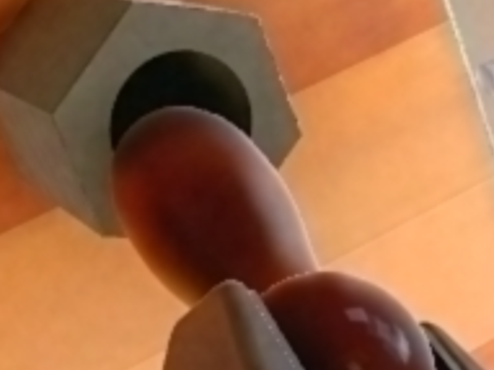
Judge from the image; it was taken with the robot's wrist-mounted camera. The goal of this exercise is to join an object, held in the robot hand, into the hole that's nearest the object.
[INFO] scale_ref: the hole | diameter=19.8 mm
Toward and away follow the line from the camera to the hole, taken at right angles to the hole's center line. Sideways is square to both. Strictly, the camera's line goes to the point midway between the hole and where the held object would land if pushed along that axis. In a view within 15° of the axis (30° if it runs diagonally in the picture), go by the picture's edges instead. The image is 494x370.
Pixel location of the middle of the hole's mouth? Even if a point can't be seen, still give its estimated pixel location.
[182, 125]
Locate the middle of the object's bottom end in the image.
[175, 168]
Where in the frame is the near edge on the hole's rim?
[117, 95]
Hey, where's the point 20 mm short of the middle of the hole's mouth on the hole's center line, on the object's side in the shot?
[241, 149]
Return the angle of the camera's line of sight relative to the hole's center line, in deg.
22°
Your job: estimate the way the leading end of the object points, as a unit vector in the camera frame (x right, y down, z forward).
[-0.28, -0.24, 0.93]
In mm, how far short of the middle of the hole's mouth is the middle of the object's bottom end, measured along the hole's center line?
3.8 mm
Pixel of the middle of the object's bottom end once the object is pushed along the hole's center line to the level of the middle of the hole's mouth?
[164, 163]
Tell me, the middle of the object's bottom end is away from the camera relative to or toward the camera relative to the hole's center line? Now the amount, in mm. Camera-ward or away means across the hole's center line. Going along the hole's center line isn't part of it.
0.0 mm
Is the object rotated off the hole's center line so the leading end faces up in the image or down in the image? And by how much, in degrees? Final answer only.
Up, 9°
